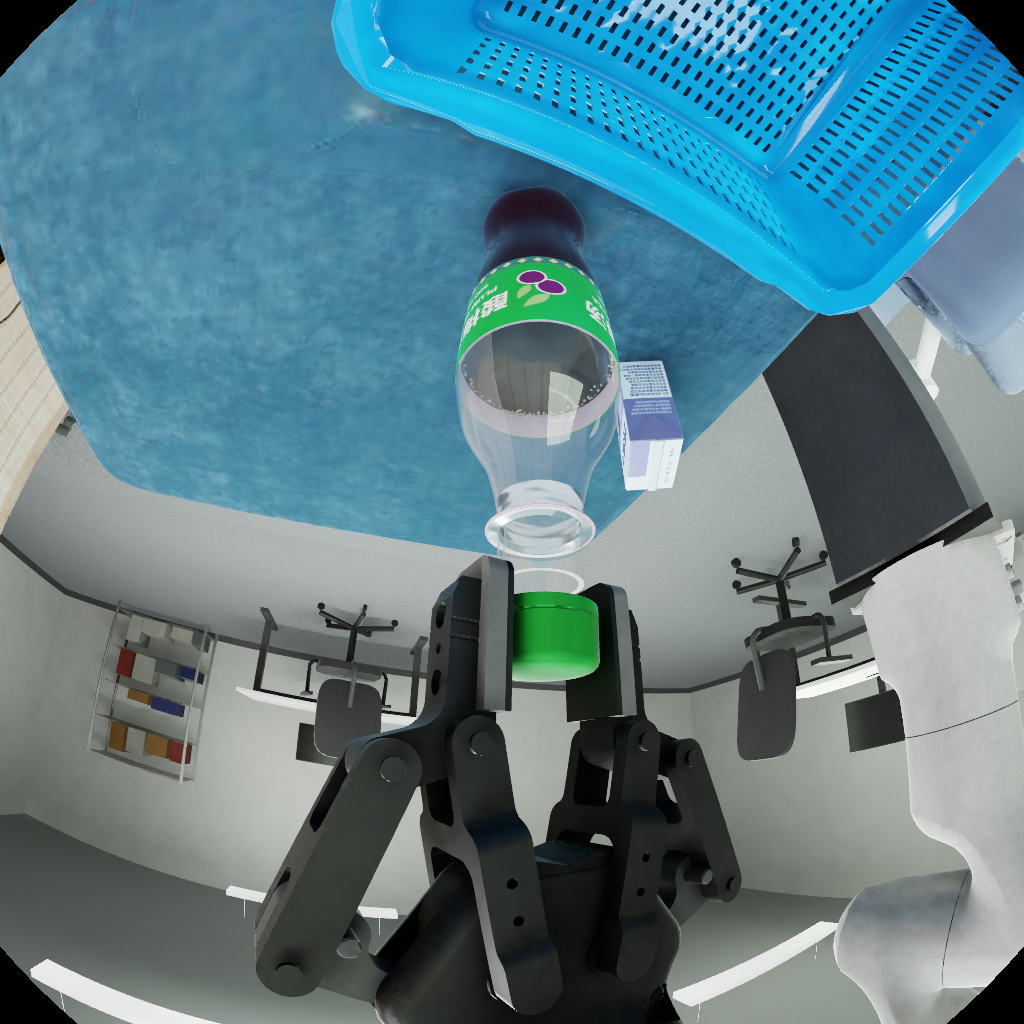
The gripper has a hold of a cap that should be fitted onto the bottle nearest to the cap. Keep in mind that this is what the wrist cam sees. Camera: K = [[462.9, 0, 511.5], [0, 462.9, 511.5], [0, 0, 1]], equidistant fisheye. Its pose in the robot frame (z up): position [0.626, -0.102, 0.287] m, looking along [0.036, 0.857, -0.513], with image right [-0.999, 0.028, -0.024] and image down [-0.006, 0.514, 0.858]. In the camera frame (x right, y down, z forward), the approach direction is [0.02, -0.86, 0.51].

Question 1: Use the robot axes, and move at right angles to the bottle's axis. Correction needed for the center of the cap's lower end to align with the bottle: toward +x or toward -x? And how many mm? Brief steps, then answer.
Move to the right ≈ -0.3 mm, along [-1.00, -0.03, 0.00]
Move away from the viewer ≈ 2.8 mm, along [-0.03, 1.00, 0.00]
x: -0.3 × -1.0 + 2.8 × -0.03 = 0.2 mm
So: +x, 0.2 mm
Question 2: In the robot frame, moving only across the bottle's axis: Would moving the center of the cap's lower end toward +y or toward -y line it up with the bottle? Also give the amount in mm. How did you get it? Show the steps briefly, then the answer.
Move to the right ≈ -0.3 mm, along [-1.00, -0.03, 0.00]
Move away from the viewer ≈ 2.8 mm, along [-0.03, 1.00, 0.00]
y: -0.3 × -0.03 + 2.8 × 1.0 = 2.8 mm
So: +y, 2.8 mm
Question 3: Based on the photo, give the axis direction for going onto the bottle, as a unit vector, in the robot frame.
[0.00, 0.00, -1.00]
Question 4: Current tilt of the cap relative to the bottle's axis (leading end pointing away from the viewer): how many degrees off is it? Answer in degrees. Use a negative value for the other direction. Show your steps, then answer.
If it were straight, the cap would be seen about 71° from end-on
It's seen about 72° from end-on
Its tail end leans 72 - 71 = 1° away from the viewer, so its leading end points toward the viewer
So: -1
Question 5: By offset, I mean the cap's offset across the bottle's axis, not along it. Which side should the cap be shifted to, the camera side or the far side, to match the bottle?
The far side, 2.8 mm.
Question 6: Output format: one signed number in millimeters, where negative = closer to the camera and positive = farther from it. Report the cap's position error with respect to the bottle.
-2.8
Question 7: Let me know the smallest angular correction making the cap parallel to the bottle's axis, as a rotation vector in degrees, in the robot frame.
[0, 1, 0]
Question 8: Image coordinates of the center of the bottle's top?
(540, 585)
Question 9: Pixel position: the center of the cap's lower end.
(541, 611)
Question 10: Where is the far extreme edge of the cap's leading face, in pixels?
(541, 627)
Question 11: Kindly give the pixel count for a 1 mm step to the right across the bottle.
3.5
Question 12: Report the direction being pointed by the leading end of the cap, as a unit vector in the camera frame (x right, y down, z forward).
[0.01, -0.86, 0.51]
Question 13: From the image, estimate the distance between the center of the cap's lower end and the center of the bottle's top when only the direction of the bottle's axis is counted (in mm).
8.5 mm
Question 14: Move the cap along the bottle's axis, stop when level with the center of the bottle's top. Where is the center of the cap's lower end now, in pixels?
(541, 582)
